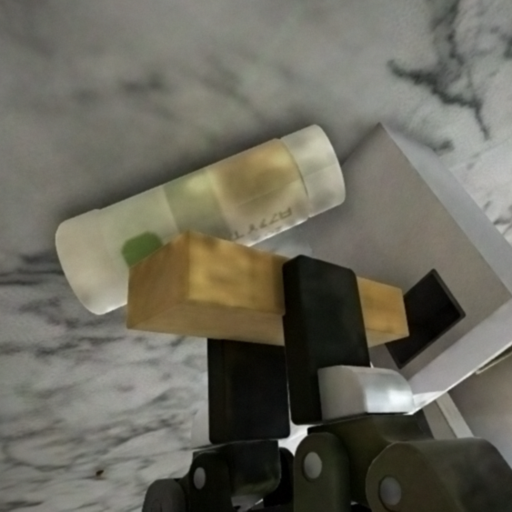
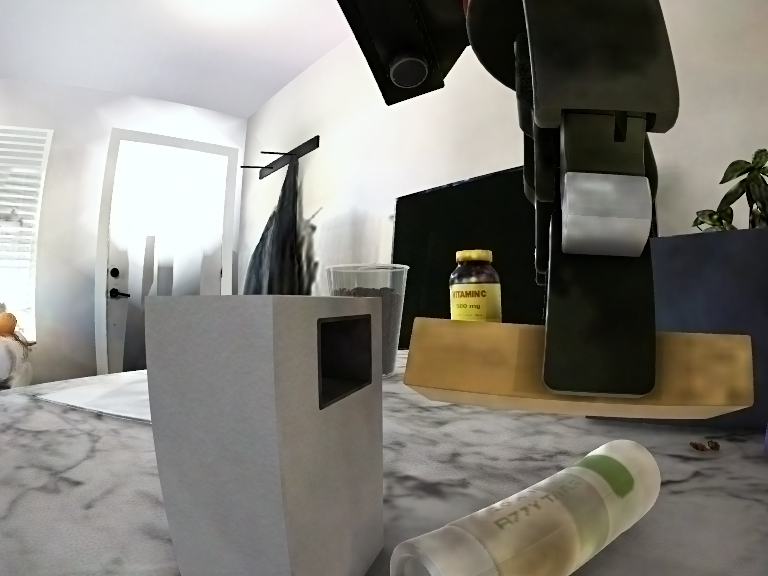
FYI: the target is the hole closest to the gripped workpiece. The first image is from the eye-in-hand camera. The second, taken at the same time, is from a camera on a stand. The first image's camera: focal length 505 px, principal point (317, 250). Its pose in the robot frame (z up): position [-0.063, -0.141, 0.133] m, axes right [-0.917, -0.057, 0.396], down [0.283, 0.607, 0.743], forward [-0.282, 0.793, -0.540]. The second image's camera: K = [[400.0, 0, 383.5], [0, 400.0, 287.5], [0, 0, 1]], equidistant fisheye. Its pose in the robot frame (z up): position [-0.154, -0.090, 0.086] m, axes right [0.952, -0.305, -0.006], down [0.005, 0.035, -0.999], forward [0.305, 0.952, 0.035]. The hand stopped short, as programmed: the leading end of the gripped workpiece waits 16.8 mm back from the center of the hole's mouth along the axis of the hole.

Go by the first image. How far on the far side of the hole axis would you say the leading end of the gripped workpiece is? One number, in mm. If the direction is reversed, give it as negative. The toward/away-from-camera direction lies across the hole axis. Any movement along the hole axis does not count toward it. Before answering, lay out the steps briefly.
The first image: leading end at (373, 322), hole at (416, 319)
The second image: leading end at (422, 362), hole at (348, 356)
Let g be the gap along the axis, d the offset away from the first image's camera, and s the offset downward in the first image
s ≈ 1.7 mm
In the first image it looks 13.2 mm out along the axis: 0.55 g + 0.83 d - 0.01 s = 13.2
In the second image it looks 17.4 mm out along the axis: 0.91 g + 0.35 d + 0.2 s = 17.4
Solving: g = 16.9 mm, d = 4.7 mm
=> 4.7
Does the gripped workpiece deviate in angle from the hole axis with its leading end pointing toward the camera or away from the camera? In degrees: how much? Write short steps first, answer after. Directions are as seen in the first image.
If it were straight, the gripped workpiece would be seen about 38° from end-on
It's seen about 39° from end-on
Its tail end leans 39 - 38 = 1° away from the camera, so its leading end points toward the camera
=> toward, 1 degree
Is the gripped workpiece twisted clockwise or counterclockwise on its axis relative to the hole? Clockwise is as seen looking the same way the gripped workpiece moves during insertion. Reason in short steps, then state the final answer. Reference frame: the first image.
Across its leading end, its midline runs from (370, 299) to (376, 345)
Matched to the hole, that would run from (363, 303) to (383, 342)
So it's rolled about 21° clockwise
=> clockwise
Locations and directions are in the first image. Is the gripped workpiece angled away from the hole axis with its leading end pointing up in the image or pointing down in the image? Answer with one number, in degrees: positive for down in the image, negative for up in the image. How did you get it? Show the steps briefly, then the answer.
Leading end at (373, 322)
50 mm back along its center line: (246, 298)
If it were straight, that would be at (245, 314)
The difference has a component of 16.5 px up in the image
At about 4.13 px/mm, that's 16.5 / 4.13 = 4.0 mm
Its tail end leans asin(4.0 / 50) = 5° that way, so its leading end points down in the image
=> 5
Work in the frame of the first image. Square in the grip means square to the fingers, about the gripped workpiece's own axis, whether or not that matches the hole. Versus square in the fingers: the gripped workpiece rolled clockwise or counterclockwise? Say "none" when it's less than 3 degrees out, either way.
none
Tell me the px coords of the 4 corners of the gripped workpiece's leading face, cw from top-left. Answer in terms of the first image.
(340, 310), (402, 288), (410, 336), (346, 354)
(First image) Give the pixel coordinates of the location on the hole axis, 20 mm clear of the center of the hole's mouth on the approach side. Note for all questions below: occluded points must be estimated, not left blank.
(379, 317)
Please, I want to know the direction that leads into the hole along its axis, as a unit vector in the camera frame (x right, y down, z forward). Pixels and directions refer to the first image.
[0.70, 0.14, 0.70]
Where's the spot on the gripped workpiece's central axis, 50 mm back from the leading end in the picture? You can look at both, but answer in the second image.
(636, 379)
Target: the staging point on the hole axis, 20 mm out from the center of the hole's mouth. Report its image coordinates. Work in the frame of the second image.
(431, 359)
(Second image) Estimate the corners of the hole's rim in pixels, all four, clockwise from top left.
(320, 322), (369, 317), (369, 380), (322, 404)
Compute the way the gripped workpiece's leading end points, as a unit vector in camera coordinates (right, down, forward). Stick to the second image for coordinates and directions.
[-0.93, -0.05, 0.37]
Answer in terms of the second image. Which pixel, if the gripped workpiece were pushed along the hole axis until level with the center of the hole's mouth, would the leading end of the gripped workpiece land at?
(356, 359)
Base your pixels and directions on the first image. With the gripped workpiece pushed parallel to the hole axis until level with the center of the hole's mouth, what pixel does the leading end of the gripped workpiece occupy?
(404, 324)
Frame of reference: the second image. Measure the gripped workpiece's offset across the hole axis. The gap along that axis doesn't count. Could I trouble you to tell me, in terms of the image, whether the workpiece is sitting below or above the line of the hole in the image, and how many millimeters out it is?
Below, 0.8 mm
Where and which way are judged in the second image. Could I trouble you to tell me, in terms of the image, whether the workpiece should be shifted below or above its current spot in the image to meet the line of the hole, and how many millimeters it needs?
Above, 0.8 mm
